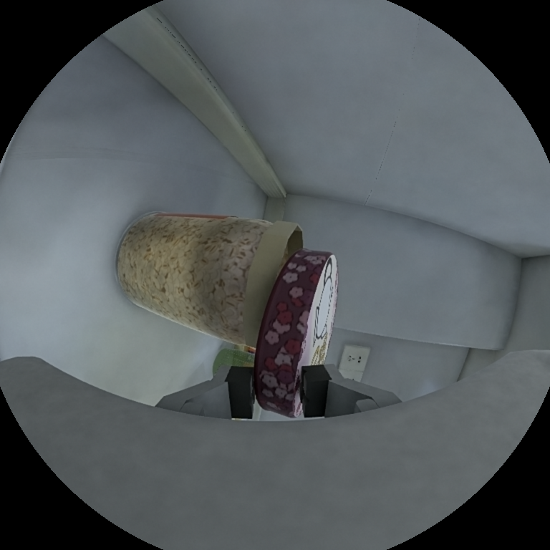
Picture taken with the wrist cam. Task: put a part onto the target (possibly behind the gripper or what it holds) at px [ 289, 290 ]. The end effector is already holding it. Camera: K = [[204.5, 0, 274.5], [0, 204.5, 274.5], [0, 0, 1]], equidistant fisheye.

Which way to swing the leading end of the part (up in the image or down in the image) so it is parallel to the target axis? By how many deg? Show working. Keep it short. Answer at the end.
Leading end at [294, 331]
10 mm back along its center line: [309, 334]
If it were straight, that would be at [309, 334]
The difference has a component of 0.4 px up in the image
At about 1.6 px/mm, that's 0.4 / 1.6 = 0.2 mm
Its rear end leans asin(0.2 / 10) = 1° that way, so its leading end points down in the image
Answer: up, 1 degree

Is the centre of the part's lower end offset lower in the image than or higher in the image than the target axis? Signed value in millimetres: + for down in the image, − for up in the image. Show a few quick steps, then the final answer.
Leading end at [294, 331], target at [289, 290]
Gap along the axis ≈ 11.3 mm
Pushed straight on, it lands at [277, 327]
Its miss has a component of 38.5 px down in the image
Scale that way ≈ 1.48 px/mm
Offset = 38.5 / 1.48 = 26.0 mm
Answer: 26.0

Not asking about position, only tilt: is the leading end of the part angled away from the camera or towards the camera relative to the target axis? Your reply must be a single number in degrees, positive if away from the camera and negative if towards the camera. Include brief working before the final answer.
If it were straight, the part would be seen about 84° from end-on
It's seen about 74° from end-on
Its rear end leans 84 - 74 = 10° towards the camera, so its leading end points away from the camera
Answer: 10

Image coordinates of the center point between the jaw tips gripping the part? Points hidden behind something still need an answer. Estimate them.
[277, 379]

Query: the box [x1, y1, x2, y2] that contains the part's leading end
[251, 248, 316, 409]

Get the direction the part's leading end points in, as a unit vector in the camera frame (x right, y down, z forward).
[-0.90, -0.12, 0.41]

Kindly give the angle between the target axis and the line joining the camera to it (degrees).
81 degrees

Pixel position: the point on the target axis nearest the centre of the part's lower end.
[304, 293]
